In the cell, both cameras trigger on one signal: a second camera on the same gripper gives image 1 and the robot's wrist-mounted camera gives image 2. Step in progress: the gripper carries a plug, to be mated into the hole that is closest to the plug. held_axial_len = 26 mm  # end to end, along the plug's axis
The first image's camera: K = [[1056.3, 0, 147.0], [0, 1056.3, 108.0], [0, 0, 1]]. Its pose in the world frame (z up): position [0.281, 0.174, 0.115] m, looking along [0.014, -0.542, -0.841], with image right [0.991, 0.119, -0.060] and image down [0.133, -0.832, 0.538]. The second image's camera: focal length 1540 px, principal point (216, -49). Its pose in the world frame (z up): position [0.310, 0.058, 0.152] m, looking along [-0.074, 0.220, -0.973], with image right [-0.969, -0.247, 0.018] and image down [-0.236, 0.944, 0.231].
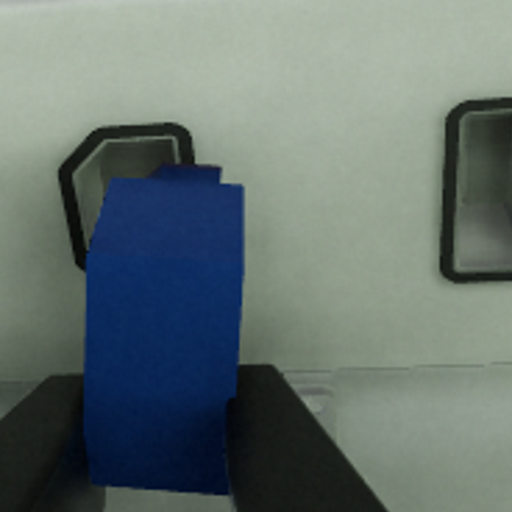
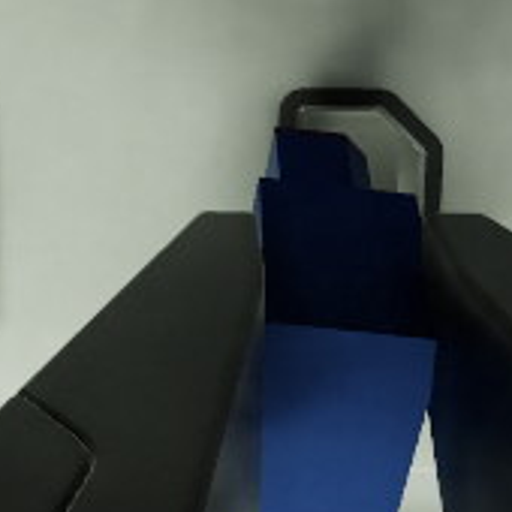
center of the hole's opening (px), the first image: (135, 217)
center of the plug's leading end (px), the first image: (178, 239)
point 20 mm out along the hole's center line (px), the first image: (120, 358)
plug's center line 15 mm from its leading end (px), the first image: (169, 310)
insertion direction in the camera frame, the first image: [0.06, -0.54, 0.84]
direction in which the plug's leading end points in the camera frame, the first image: [0.08, -0.30, 0.95]
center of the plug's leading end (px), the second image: (305, 211)
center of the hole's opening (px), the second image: (355, 211)
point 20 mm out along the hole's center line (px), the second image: (384, 319)
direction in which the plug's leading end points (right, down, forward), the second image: [-0.01, -0.47, 0.88]
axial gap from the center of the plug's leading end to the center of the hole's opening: 2.6 mm
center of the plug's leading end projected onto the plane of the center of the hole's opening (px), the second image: (303, 200)
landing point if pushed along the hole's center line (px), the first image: (179, 223)

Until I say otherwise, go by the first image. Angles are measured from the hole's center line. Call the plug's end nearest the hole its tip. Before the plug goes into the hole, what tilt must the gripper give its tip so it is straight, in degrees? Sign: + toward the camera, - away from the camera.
+15°

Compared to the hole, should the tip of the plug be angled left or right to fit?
Left.

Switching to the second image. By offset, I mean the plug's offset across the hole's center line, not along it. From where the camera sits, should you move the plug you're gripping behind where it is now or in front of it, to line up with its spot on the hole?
Behind
